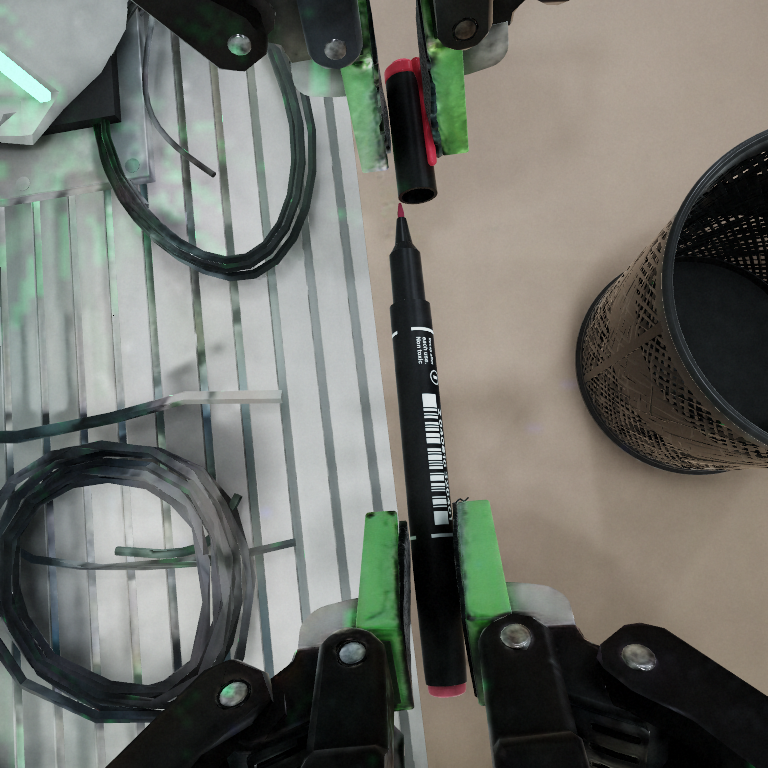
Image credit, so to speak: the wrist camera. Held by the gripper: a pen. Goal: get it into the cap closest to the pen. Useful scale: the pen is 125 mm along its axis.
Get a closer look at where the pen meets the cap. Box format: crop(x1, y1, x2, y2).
crop(340, 150, 480, 290)
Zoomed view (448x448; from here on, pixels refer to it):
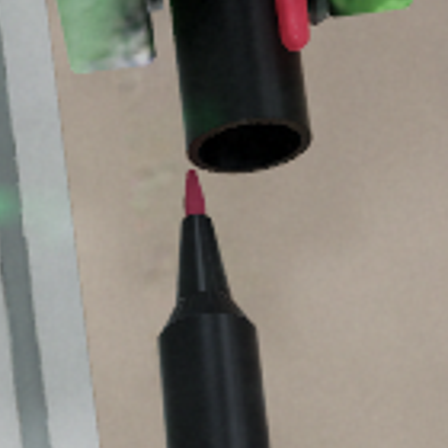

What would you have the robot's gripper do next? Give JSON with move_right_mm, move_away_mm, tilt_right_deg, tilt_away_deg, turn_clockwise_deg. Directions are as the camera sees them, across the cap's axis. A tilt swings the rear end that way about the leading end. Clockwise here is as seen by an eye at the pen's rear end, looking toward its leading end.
{"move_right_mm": 5.2, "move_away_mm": -2.2, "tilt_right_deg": 1, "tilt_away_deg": 8, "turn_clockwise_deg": 0}

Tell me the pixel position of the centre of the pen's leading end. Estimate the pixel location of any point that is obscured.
(191, 170)

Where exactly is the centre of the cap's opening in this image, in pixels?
(249, 146)

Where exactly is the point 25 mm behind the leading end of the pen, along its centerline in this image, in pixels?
(217, 435)

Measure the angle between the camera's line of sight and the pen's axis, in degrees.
59°

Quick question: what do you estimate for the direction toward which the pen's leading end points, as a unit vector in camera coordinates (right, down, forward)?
[-0.08, -0.96, 0.27]

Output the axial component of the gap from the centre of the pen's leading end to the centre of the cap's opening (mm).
0.3 mm

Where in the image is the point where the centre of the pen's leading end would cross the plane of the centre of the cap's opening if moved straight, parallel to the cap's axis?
(190, 166)
